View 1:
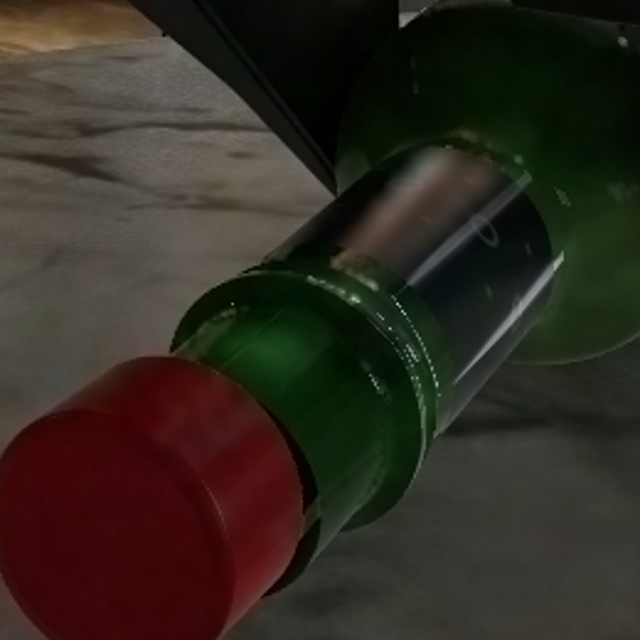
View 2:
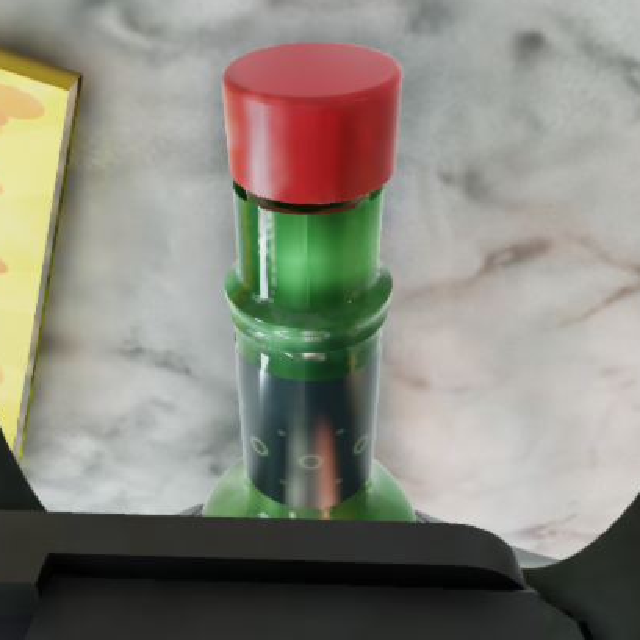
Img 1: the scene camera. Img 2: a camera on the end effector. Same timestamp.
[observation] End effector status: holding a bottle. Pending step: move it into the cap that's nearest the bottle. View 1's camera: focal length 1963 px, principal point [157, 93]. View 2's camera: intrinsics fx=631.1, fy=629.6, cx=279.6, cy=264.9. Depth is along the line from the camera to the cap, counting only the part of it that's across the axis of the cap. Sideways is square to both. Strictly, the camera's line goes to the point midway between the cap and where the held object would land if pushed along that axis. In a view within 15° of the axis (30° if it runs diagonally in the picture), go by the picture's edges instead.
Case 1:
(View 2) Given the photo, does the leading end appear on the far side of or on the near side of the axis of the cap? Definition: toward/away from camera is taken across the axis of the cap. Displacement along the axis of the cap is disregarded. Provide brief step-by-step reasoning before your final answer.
View 2: leading end at [308, 181], cap at [312, 163]
View 1: leading end at [207, 487], cap at [181, 481]
Let g be the gap along the axis, d the offset away from view 2's camera, and s the offset to the right in view 2
s ≈ -0.6 mm
In view 2 it looks 2.6 mm out along the axis: 0.9 g - 0.44 d = 2.6
In view 1 it looks 1.9 mm across the axis (down is positive): 0.66 d - 0.75 s = 1.9
Solving: g = 4.0 mm, d = 2.2 mm
=> Far side
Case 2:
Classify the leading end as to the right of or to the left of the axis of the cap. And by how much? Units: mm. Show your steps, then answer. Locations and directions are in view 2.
Leading end at [308, 181], cap at [312, 163]
Gap along the axis ≈ 3.9 mm
Pushed straight in, it lands at [307, 156]
Its miss has a component of 4.2 px left
Scale that way ≈ 6.99 px/mm
Offset = 4.2 / 6.99 = 0.6 mm
=> 0.6 mm left
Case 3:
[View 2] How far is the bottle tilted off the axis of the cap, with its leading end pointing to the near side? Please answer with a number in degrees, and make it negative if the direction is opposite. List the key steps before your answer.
Leading end at [308, 181]
50 mm back along its center line: [308, 424]
If it were straight, that would be at [310, 410]
The difference has a component of 14.9 px to the near side
At about 4.05 px/mm, that's 14.9 / 4.05 = 3.7 mm
Its rear end leans asin(3.7 / 50) = 4° that way, so its leading end points to the far side
=> -4
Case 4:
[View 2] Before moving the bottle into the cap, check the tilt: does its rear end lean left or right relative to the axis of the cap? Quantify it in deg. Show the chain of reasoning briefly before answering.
Leading end at [308, 181]
50 mm back along its center line: [308, 424]
If it were straight, that would be at [310, 410]
The difference has a component of 2.7 px left
At about 5.22 px/mm, that's 2.7 / 5.22 = 0.5 mm
Its rear end leans asin(0.5 / 50) = 1° that way, so its leading end points right
=> 1 deg left
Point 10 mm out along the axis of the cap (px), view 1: [232, 438]
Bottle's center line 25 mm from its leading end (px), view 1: [324, 372]
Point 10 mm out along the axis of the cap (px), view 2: [312, 223]
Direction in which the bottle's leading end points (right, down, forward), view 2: [-0.02, -0.85, -0.52]
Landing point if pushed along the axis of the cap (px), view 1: [186, 505]
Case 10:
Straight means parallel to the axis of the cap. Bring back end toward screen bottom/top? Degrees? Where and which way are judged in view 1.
Toward screen bottom, 2°
